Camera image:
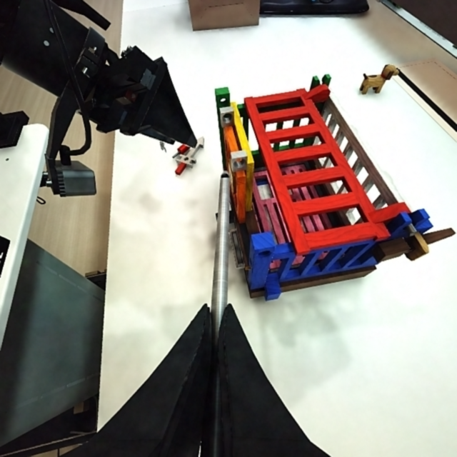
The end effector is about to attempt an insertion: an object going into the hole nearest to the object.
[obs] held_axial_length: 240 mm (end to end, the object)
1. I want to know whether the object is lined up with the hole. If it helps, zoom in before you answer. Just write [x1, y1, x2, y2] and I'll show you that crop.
[170, 140, 270, 240]
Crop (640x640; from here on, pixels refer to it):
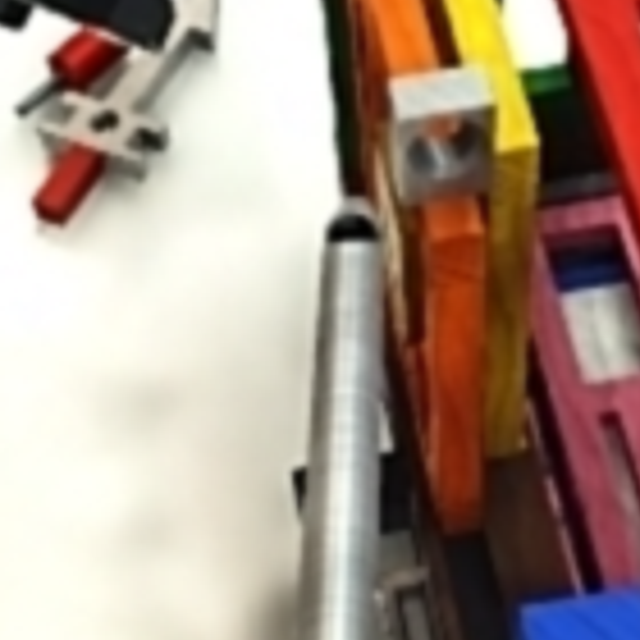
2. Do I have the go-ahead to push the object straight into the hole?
No. Tilt the object's tail end 7° right and 16° away from the camera, pivoting on its leading end. Shift the object 14 mm right and 7 mm away from the camera. Then push it straight in.
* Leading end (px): (355, 210)
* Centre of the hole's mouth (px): (447, 148)
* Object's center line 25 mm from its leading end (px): (350, 324)
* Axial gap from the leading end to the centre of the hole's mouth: 13 mm
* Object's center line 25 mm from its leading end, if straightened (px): (388, 359)
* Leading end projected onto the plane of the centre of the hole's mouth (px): (340, 141)
